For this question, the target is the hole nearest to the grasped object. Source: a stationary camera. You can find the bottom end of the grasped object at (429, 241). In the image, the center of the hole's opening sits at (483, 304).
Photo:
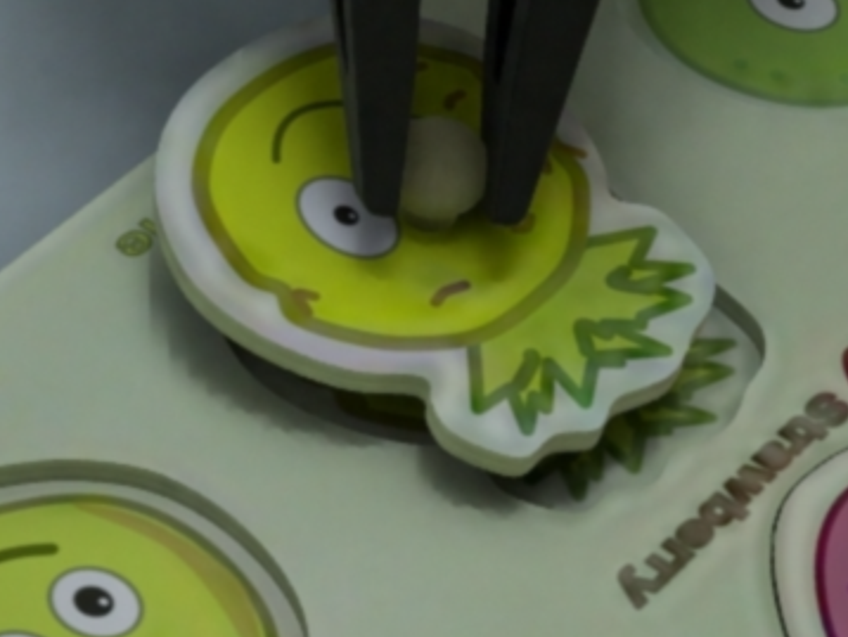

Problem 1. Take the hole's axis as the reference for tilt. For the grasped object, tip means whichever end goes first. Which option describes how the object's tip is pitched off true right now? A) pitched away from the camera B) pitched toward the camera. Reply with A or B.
A

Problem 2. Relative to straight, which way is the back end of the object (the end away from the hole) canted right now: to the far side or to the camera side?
Camera side

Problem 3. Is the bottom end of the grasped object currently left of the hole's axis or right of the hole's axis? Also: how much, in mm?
Left, 6.8 mm

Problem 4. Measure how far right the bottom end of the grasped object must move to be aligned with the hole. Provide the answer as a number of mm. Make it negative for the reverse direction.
6.8

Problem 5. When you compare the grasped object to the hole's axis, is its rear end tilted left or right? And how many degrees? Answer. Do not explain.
Right, 6°

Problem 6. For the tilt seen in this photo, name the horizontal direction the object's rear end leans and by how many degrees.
Right, 6°

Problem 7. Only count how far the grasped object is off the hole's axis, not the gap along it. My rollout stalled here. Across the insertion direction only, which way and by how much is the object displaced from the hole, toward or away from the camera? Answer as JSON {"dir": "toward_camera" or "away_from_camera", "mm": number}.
{"dir": "toward_camera", "mm": 3.0}

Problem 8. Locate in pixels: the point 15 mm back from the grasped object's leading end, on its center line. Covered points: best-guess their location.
(448, 159)

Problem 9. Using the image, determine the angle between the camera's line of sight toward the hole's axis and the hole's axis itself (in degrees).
43°

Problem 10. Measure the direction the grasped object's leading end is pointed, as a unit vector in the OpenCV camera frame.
[-0.13, 0.58, 0.80]

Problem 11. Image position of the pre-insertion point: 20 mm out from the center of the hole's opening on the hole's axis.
(494, 182)

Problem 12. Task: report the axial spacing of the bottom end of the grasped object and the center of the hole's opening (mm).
12.7 mm

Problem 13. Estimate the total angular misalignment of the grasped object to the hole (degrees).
8°
